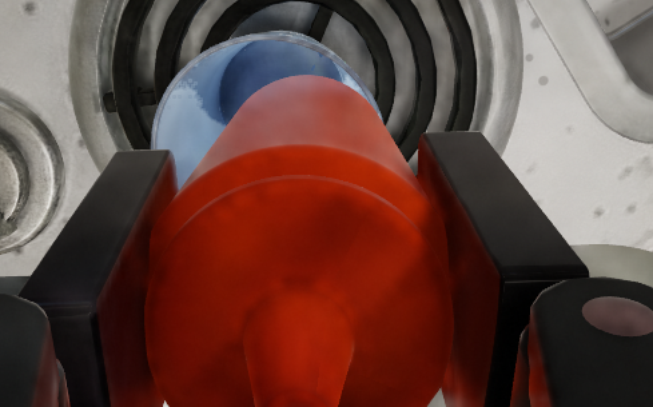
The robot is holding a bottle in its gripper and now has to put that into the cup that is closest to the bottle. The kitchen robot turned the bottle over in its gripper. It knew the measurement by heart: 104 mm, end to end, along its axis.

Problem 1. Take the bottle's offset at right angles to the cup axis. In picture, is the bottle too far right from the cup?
Yes
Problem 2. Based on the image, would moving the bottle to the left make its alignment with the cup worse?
No
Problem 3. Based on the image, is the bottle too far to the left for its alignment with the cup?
No
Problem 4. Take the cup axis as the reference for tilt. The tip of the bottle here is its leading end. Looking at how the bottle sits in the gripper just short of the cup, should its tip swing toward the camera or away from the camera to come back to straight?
Its tip should swing 5° toward the camera.
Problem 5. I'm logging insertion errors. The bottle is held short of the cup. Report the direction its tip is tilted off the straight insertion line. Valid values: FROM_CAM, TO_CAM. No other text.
FROM_CAM
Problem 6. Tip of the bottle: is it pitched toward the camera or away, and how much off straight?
Away, 5°
